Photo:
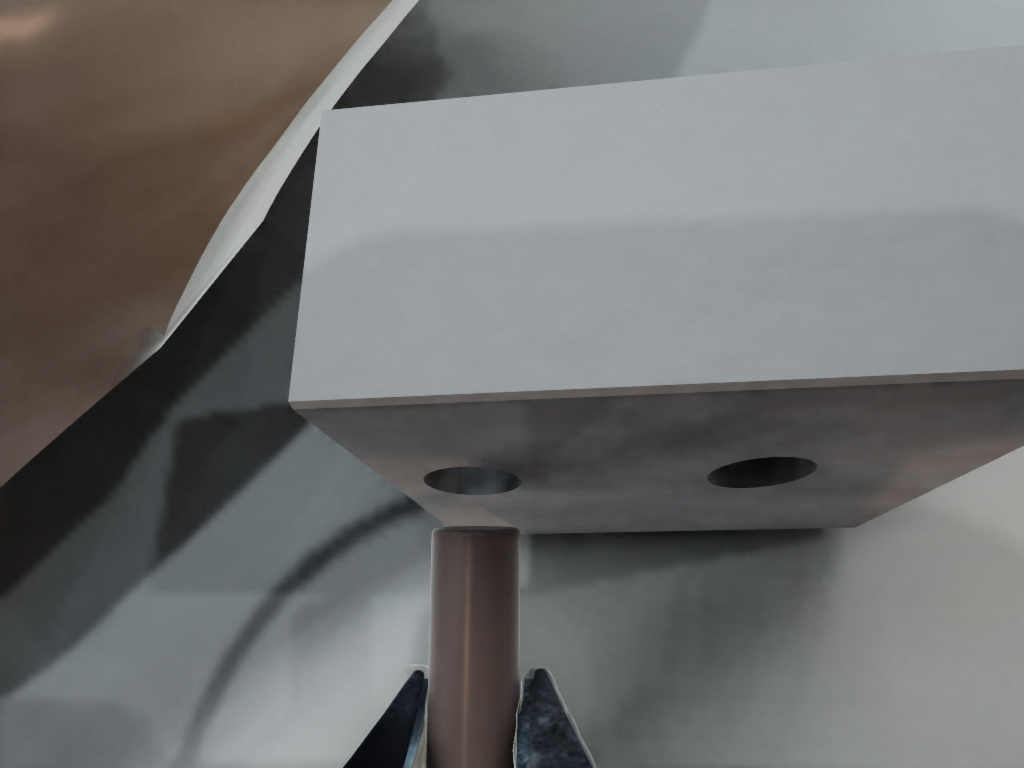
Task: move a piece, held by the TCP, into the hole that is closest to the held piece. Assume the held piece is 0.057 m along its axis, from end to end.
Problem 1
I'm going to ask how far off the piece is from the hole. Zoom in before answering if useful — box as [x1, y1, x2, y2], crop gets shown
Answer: [290, 288, 770, 768]
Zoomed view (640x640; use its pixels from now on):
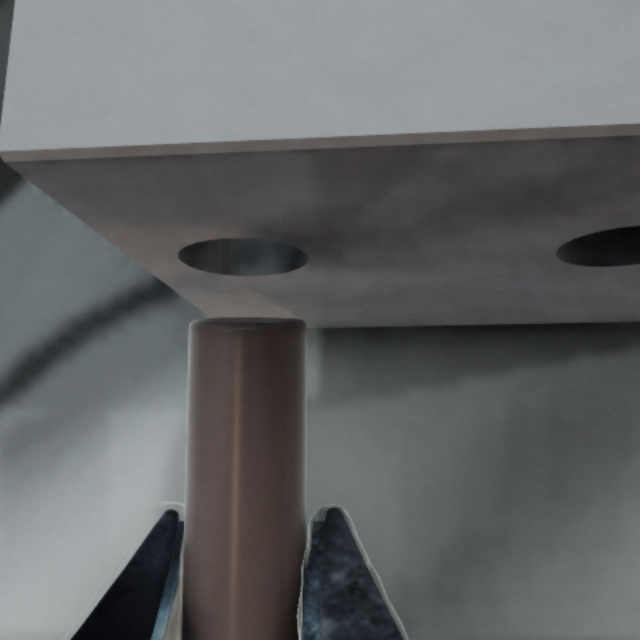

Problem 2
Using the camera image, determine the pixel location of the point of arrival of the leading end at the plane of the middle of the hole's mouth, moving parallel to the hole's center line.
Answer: (249, 254)

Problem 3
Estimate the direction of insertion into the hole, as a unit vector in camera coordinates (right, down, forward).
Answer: [0.00, -0.94, 0.35]

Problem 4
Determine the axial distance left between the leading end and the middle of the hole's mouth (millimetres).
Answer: 7 mm

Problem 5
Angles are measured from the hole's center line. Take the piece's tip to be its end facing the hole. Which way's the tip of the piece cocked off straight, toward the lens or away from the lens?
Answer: Toward

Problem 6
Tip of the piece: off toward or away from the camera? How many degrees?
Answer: Toward, 11°

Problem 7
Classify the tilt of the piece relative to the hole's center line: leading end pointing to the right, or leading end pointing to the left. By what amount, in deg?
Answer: 0°

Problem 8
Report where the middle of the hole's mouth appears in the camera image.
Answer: (243, 258)

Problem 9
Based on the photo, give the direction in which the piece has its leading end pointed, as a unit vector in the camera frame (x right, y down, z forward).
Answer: [0.00, -0.99, 0.16]

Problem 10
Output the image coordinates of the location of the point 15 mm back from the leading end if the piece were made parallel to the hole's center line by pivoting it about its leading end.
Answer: (246, 475)

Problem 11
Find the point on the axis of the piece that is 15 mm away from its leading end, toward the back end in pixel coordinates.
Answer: (246, 472)

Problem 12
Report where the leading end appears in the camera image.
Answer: (248, 319)
